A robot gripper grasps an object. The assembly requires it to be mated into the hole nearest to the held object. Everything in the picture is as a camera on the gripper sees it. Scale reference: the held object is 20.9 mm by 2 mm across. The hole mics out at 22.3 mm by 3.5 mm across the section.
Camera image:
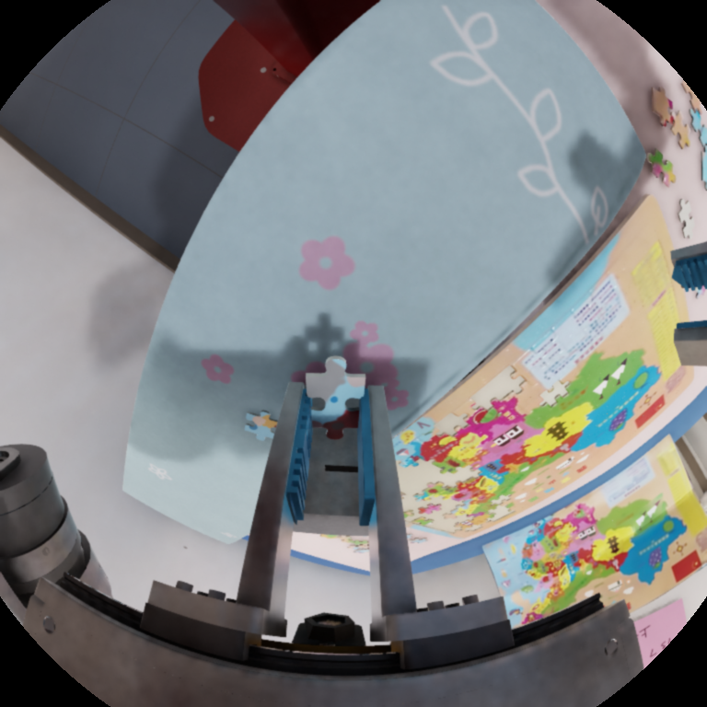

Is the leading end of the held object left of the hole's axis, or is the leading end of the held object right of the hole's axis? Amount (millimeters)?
Left, 6.2 mm
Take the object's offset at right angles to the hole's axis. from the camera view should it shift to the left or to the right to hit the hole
to the right
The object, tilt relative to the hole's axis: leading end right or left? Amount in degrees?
Left, 1°
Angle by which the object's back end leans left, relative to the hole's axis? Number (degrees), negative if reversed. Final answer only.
-1
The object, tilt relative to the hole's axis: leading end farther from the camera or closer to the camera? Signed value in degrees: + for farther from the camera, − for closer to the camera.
-1
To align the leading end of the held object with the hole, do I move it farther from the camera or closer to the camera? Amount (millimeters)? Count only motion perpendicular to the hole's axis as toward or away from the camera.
Closer, 1.4 mm
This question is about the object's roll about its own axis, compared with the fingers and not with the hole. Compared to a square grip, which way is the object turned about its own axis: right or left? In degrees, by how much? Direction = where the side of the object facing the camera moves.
Right, 2°
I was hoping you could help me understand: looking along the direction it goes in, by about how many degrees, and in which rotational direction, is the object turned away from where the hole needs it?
3° counterclockwise
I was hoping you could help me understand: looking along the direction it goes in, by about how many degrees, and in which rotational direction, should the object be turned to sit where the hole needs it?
3° clockwise
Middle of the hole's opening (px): (348, 469)
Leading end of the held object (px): (334, 438)
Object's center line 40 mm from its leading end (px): (335, 361)
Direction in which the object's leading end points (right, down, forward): [-0.05, 0.83, 0.56]
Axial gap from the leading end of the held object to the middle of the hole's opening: 22.3 mm
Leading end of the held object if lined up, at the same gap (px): (349, 441)
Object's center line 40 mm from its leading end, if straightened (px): (334, 363)
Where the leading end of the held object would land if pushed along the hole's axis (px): (335, 466)
